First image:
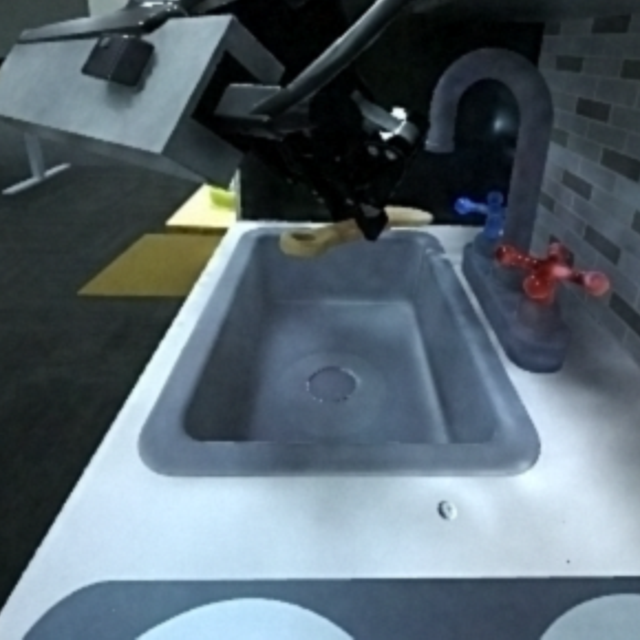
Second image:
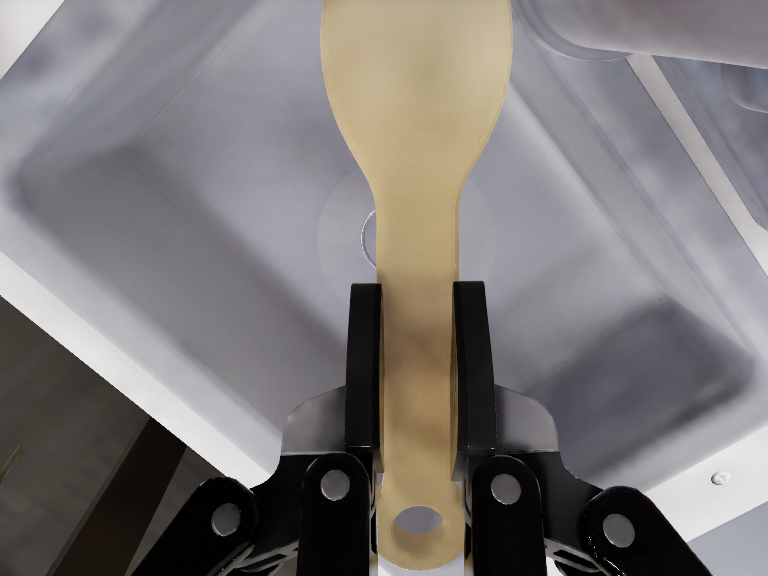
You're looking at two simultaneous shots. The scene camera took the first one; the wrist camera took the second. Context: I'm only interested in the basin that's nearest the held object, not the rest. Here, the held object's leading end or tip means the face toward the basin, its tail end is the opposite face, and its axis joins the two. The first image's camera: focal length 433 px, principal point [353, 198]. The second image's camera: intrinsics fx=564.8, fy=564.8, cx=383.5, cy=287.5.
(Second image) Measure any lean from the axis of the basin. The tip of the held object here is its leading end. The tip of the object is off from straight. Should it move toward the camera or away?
toward
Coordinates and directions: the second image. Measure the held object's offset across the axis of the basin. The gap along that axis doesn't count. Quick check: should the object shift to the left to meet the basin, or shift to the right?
It should shift to the left.
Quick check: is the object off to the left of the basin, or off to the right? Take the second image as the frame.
It's off to the right.
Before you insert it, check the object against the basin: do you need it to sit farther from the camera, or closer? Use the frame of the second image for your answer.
Farther
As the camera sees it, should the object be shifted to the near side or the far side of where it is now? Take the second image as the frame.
the far side
